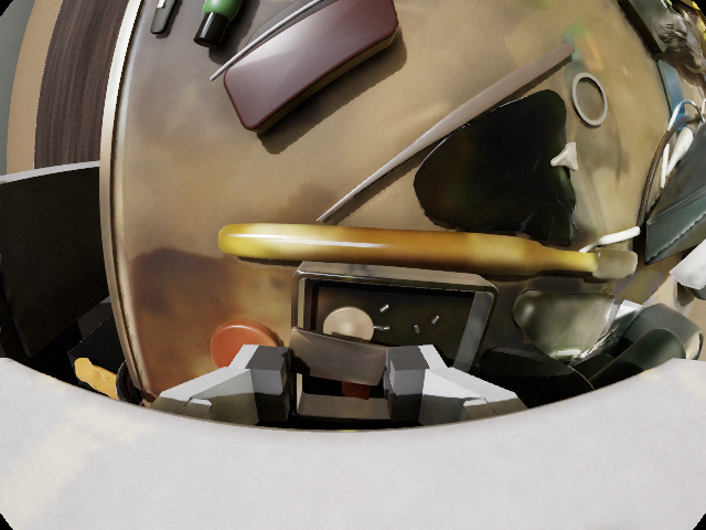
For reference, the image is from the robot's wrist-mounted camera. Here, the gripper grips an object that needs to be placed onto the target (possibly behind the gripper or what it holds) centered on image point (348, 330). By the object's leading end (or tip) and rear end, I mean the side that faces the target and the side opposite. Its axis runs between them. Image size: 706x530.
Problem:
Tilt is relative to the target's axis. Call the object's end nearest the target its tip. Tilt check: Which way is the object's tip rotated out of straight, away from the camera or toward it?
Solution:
The tip is rotated 3° away from the camera.

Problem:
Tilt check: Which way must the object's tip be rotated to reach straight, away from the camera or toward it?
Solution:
The tip must be rotated 3° toward the camera.

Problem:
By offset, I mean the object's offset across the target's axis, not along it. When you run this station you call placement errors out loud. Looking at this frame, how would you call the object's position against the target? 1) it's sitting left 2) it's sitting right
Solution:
1

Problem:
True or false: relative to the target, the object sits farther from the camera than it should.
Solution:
False

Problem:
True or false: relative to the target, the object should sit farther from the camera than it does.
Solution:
True
